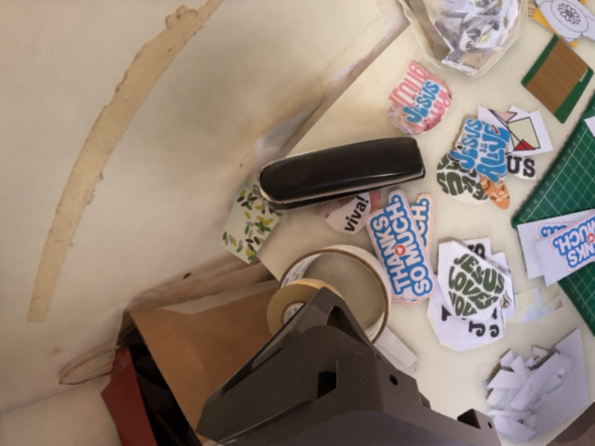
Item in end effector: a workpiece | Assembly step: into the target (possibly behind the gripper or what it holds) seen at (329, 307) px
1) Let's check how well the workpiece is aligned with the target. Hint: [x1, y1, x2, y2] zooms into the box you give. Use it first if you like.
[230, 220, 440, 430]
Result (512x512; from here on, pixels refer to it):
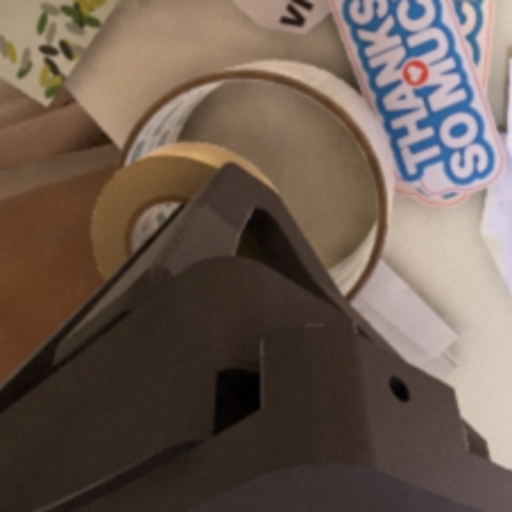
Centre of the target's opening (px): (243, 212)
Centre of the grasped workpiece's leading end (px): (200, 234)
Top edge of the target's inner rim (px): (245, 79)
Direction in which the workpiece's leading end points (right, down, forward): [0.44, -0.08, 0.89]
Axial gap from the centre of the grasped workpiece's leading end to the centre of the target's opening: 31 mm
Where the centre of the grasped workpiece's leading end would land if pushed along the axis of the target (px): (232, 204)
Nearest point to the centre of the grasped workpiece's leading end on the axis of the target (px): (212, 244)
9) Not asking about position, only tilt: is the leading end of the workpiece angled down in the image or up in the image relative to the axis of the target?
Up
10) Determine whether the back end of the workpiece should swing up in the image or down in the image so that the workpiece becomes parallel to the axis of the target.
Up
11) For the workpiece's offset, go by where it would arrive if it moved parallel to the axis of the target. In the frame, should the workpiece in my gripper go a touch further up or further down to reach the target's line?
down
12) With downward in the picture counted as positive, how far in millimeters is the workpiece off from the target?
-2 mm
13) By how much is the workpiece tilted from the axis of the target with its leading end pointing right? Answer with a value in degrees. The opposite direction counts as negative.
6
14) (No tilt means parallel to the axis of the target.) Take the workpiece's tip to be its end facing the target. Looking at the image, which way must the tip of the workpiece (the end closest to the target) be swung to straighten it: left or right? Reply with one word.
left
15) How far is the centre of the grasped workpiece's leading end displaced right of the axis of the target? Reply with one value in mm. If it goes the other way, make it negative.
-3
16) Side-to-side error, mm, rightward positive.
-3 mm
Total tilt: 8°
